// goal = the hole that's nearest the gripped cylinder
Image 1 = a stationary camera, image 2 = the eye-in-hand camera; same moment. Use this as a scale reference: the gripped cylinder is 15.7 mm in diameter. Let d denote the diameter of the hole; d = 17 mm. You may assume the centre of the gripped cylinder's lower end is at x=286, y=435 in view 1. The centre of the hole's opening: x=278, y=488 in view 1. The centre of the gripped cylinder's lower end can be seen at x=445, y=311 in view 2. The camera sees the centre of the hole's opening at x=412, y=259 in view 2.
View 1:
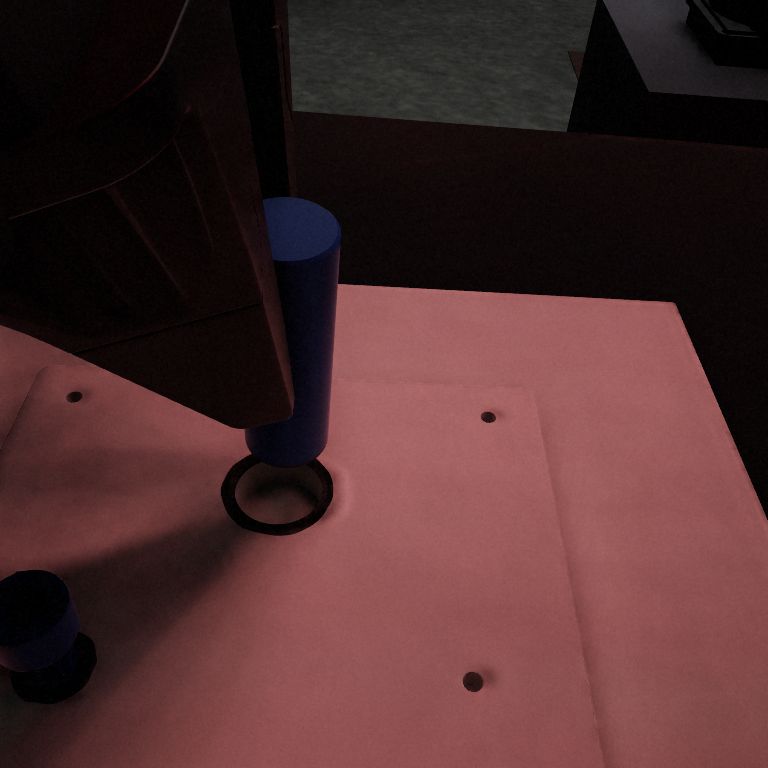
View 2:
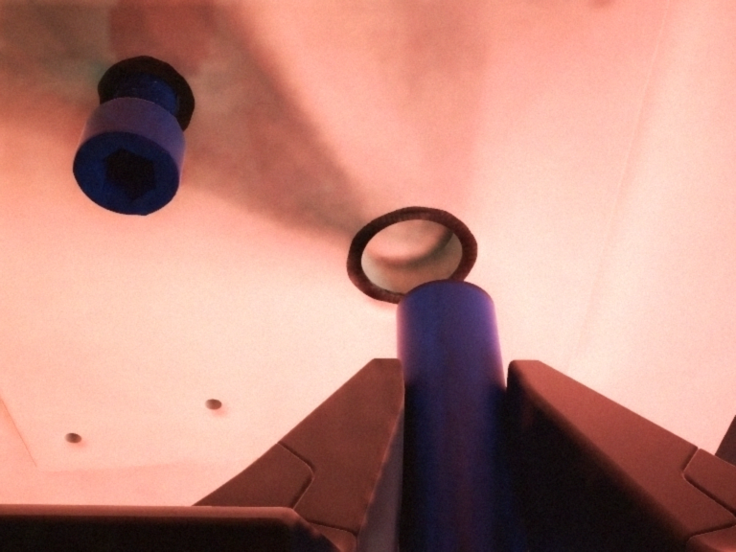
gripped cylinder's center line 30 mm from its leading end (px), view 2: x=457, y=479

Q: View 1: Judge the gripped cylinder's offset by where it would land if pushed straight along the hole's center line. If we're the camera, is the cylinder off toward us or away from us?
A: away from us

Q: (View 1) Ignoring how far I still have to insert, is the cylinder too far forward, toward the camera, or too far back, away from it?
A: It's too far back.

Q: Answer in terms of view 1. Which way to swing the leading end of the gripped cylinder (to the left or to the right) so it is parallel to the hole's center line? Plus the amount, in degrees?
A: right, 1°
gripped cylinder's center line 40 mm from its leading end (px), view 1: x=286, y=276
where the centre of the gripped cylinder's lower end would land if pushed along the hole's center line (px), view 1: x=288, y=473
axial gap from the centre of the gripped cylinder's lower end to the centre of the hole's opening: 11.2 mm

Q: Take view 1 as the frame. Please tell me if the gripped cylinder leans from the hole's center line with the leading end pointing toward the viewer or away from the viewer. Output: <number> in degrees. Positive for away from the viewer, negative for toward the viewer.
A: 6

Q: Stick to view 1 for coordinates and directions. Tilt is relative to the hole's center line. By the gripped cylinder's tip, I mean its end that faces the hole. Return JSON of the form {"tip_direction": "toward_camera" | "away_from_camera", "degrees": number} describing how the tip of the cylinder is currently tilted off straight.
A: {"tip_direction": "away_from_camera", "degrees": 6}
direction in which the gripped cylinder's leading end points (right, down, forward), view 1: [-0.09, 0.66, 0.75]
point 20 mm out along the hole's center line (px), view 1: x=275, y=418
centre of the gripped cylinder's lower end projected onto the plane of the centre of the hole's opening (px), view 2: x=435, y=264
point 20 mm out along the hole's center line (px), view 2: x=428, y=348

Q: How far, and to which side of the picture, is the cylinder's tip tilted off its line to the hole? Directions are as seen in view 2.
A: 6° to the right

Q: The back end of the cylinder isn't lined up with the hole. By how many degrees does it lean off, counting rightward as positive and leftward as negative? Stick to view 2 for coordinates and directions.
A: -6°
